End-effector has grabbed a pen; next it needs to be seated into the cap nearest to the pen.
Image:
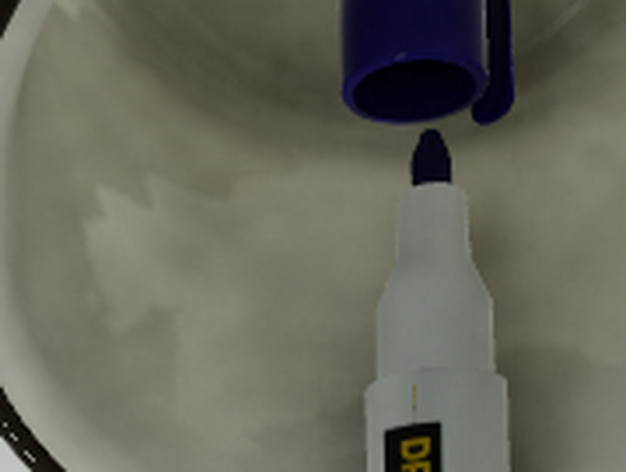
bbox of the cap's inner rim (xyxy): [352, 59, 475, 120]
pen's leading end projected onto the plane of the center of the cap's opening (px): (429, 99)
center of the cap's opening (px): (413, 91)
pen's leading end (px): (430, 129)
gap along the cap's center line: 3.2 mm
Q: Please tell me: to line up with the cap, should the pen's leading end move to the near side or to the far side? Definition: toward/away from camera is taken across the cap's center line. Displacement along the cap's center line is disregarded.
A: near side
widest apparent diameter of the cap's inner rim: 124 px
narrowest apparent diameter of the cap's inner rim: 59 px
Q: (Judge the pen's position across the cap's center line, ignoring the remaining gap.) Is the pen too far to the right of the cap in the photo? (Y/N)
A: Y
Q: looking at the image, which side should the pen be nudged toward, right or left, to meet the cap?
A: left
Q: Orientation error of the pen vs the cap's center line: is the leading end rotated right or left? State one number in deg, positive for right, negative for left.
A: 0
